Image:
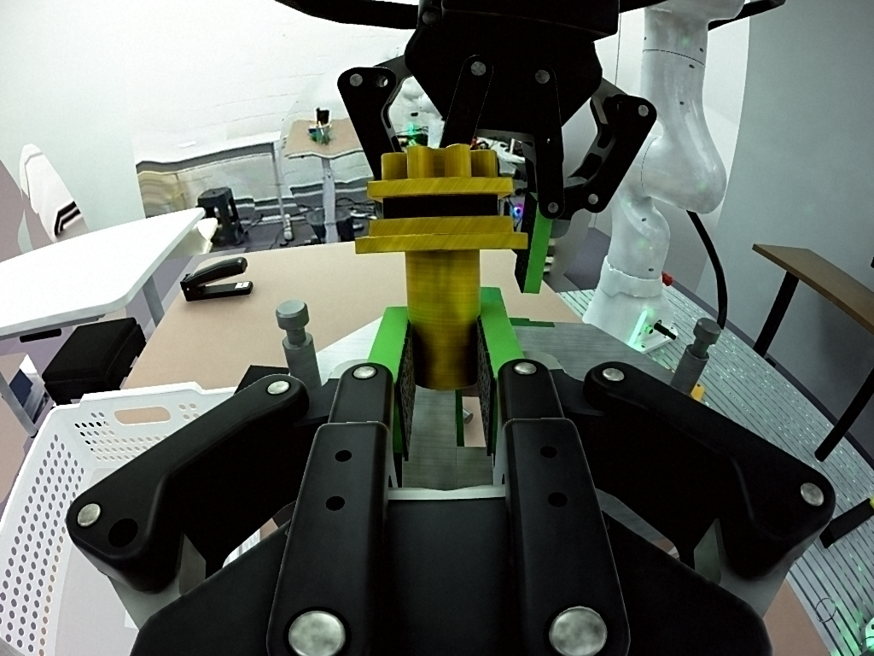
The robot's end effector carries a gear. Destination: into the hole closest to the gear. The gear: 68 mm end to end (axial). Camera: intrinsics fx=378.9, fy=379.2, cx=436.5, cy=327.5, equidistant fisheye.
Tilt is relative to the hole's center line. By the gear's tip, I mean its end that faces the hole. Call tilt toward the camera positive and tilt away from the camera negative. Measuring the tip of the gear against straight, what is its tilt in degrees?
+18°

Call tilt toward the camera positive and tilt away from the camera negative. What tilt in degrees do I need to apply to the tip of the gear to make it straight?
-18°

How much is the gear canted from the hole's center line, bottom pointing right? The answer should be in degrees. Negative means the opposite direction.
7

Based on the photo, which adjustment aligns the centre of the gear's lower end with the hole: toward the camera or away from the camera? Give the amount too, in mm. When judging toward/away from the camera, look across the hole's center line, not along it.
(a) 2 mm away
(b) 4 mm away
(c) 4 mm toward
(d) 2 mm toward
b

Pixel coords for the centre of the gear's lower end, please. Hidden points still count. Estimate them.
(445, 376)

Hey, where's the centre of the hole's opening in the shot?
(507, 405)

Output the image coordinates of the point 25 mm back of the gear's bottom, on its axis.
(443, 299)

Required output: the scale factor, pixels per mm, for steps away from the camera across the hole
2.0

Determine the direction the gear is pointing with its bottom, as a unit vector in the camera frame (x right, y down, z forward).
[0.03, 0.96, 0.26]

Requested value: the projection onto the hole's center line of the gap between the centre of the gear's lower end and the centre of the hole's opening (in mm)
13

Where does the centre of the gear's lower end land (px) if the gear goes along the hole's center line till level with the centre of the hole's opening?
(443, 405)

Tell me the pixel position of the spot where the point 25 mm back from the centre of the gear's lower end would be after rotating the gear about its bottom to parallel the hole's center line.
(450, 309)
